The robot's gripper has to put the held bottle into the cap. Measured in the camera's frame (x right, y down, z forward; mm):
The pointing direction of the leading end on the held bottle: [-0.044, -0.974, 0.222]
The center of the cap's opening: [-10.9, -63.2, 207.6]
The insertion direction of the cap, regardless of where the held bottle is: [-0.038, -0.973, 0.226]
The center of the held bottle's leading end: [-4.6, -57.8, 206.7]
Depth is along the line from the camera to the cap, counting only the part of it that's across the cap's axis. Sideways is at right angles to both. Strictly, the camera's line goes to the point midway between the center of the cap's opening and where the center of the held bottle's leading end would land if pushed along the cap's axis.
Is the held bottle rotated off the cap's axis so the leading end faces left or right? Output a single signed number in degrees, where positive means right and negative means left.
0

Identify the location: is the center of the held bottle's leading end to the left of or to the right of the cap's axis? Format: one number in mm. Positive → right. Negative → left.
+6

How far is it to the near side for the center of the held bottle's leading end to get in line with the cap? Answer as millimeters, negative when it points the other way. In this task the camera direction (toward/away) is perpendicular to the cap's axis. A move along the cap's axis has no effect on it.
0
